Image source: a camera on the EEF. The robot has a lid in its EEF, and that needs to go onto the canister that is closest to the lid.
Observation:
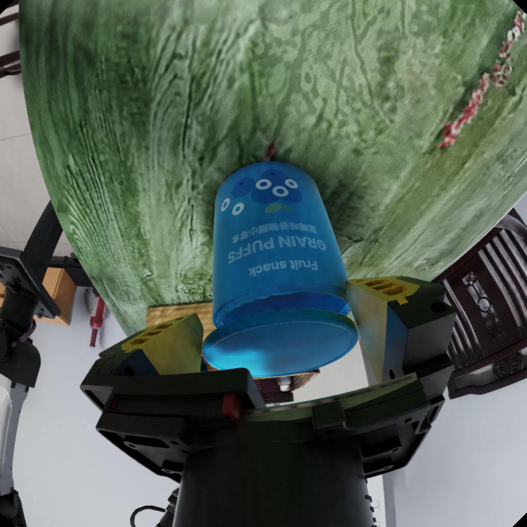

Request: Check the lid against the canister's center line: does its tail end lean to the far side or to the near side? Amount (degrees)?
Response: near side, 8°

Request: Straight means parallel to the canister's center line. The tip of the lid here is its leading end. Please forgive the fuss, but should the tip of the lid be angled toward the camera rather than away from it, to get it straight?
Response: Yes

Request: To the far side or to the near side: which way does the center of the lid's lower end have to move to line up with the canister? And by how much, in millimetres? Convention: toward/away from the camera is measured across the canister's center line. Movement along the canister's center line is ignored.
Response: near side, 1.7 mm

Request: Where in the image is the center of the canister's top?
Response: [285, 322]

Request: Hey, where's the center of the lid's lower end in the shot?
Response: [281, 348]

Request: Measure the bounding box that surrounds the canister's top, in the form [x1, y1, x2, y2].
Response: [217, 291, 351, 341]

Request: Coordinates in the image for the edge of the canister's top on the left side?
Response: [219, 330]

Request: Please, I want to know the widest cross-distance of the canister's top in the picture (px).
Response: 135 px

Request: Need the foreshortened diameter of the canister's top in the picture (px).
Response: 47 px

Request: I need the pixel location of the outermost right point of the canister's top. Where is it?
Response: [350, 312]

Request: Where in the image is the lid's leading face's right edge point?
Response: [355, 336]

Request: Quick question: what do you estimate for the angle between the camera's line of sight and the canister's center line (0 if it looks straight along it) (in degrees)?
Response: 71°

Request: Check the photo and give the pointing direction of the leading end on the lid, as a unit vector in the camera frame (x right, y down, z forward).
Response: [-0.07, -0.75, 0.66]

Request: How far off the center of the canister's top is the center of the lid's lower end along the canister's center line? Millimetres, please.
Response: 16.8 mm

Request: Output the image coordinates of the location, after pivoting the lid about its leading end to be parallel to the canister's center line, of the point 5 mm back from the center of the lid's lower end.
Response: [282, 355]

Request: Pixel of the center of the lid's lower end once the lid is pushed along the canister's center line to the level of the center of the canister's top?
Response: [278, 324]
